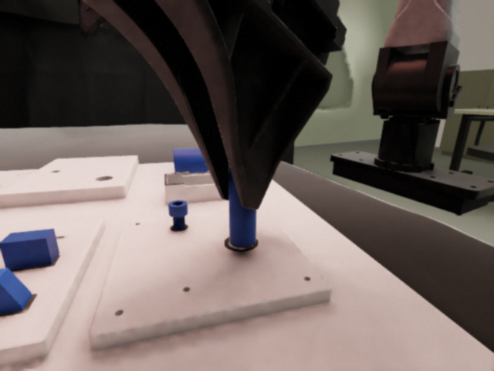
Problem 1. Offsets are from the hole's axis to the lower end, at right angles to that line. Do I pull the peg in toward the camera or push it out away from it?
Push it out away from the camera, 7.7 mm.
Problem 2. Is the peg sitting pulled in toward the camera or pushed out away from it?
Pulled in toward the camera, 7.7 mm.
